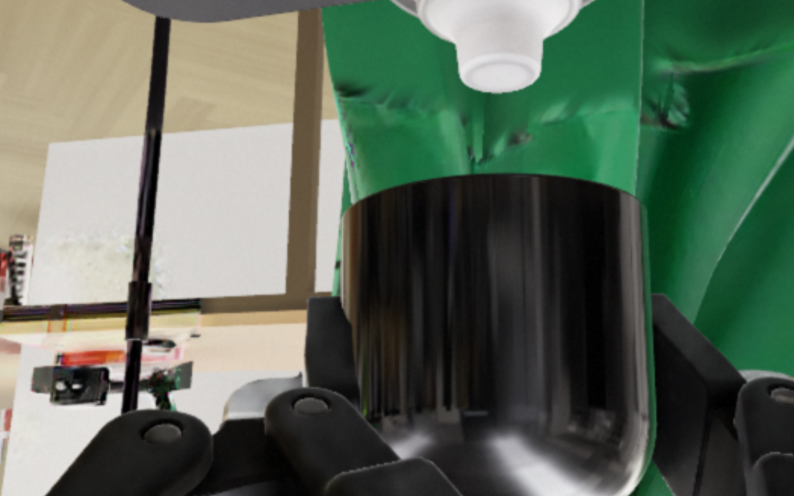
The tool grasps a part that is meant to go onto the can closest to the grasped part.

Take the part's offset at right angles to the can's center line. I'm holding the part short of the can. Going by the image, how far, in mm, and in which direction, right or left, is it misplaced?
2.1 mm, left

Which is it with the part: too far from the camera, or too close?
Too close to the camera, 6.5 mm.

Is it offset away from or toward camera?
Toward
